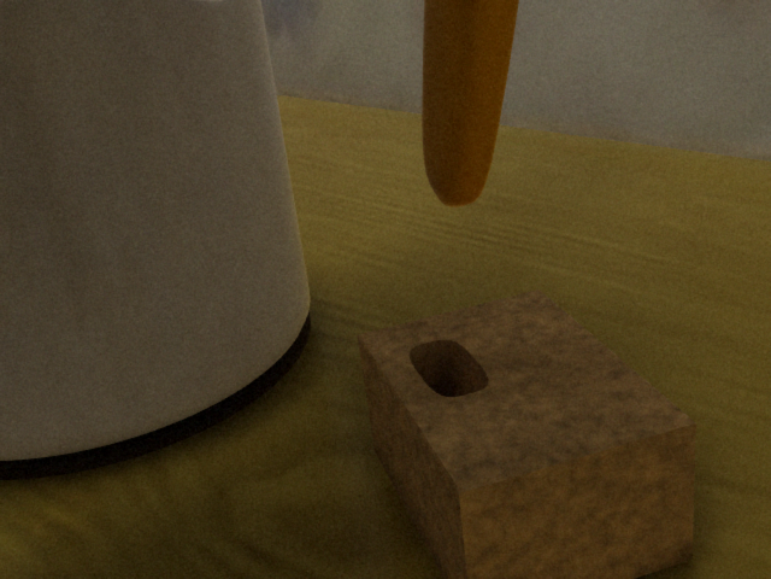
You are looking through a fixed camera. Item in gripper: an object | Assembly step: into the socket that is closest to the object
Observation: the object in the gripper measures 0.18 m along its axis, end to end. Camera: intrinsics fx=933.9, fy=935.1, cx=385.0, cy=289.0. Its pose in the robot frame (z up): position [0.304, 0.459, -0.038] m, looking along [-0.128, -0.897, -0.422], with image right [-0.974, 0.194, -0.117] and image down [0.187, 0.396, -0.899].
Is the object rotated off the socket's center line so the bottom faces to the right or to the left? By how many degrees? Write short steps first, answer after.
Bottom at (451, 200)
20 mm back along its center line: (461, 89)
If it were straight, that would be at (440, 88)
The difference has a component of 20.3 px to the right
At about 5.98 px/mm, that's 20.3 / 5.98 = 3.4 mm
Its upper end leans asin(3.4 / 20) = 10° that way, so its bottom points to the left
Answer: 10° left
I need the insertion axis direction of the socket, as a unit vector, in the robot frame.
[0.00, 0.00, -1.00]
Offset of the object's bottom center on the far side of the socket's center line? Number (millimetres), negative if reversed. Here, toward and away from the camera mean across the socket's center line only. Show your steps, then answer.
Bottom at (451, 200), socket at (447, 366)
Gap along the axis ≈ 35.2 mm
Pushed straight in, it lands at (467, 371)
Its miss has a component of 6.6 px nearer to the camera
Scale that way ≈ 2.61 px/mm
Offset = 6.6 / 2.61 = 2.5 mm
Answer: -2.5
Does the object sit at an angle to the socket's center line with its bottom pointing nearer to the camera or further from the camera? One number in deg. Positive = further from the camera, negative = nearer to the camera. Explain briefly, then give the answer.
Bottom at (451, 200)
20 mm back along its center line: (461, 89)
If it were straight, that would be at (440, 88)
The difference has a component of 1.4 px nearer to the camera
At about 1.42 px/mm, that's 1.4 / 1.42 = 1.0 mm
Its upper end leans asin(1.0 / 20) = 3° that way, so its bottom points further from the camera
Answer: 3
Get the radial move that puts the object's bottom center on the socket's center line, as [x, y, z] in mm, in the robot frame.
[3.1, -3.3, 0.0]
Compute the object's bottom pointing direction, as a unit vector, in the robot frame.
[0.15, -0.08, -0.98]
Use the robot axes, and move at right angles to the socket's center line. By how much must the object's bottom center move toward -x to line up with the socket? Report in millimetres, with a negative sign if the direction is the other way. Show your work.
Move to the right ≈ -3.7 mm, along [-0.98, 0.22, 0.00]
Move further from the camera ≈ 2.5 mm, along [-0.22, -0.98, 0.00]
x: -3.7 × -0.98 + 2.5 × -0.22 = 3.1 mm
Answer: -3.1
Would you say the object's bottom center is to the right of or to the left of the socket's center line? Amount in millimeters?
3.7 mm right
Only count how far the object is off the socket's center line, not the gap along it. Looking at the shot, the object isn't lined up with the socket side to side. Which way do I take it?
Left
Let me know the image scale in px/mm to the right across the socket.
5.1
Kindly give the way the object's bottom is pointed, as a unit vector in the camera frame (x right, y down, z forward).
[-0.05, 0.88, 0.47]
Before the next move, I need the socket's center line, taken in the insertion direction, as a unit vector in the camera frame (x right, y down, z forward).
[0.12, 0.90, 0.42]
